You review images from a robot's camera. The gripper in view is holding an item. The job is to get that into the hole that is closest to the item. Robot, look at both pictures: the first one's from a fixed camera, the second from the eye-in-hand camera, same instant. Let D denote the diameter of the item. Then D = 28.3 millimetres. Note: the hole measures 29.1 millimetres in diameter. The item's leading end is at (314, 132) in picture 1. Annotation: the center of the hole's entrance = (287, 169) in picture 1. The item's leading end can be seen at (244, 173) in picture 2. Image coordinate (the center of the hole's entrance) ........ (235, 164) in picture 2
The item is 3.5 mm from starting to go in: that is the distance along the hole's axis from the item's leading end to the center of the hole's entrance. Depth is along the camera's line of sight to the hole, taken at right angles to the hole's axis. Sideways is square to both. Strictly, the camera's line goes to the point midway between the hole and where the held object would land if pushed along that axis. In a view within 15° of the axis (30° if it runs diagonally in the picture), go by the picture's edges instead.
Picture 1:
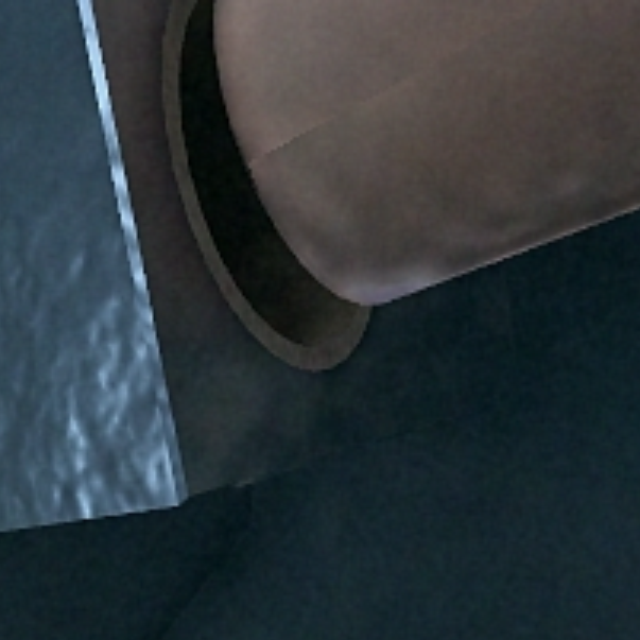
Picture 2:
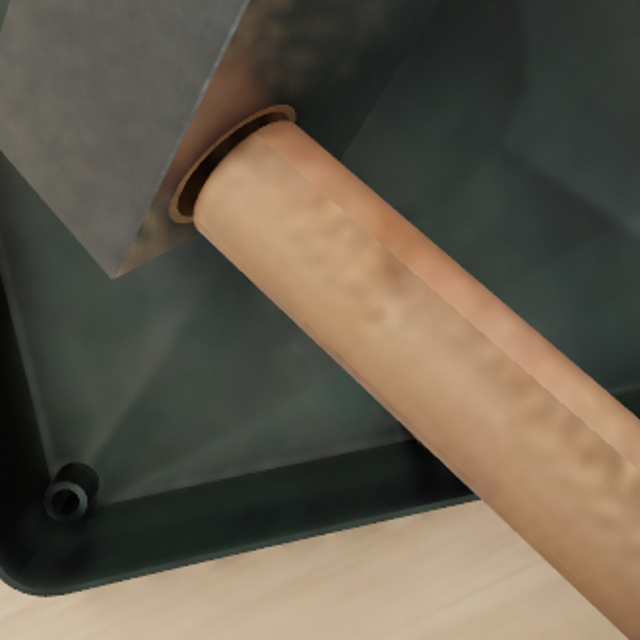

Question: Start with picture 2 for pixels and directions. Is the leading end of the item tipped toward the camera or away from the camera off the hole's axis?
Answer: away
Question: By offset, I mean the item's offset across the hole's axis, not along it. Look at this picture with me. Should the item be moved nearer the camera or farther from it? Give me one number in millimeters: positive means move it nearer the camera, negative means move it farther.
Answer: -2.0 mm
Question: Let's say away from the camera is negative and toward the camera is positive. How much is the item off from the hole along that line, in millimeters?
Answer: +2.0 mm
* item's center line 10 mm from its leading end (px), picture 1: (438, 67)
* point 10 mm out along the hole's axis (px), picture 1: (403, 122)
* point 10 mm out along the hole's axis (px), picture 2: (267, 198)
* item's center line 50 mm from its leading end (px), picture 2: (430, 341)
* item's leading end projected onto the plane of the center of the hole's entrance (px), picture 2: (233, 161)
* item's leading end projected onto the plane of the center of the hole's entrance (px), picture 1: (275, 149)
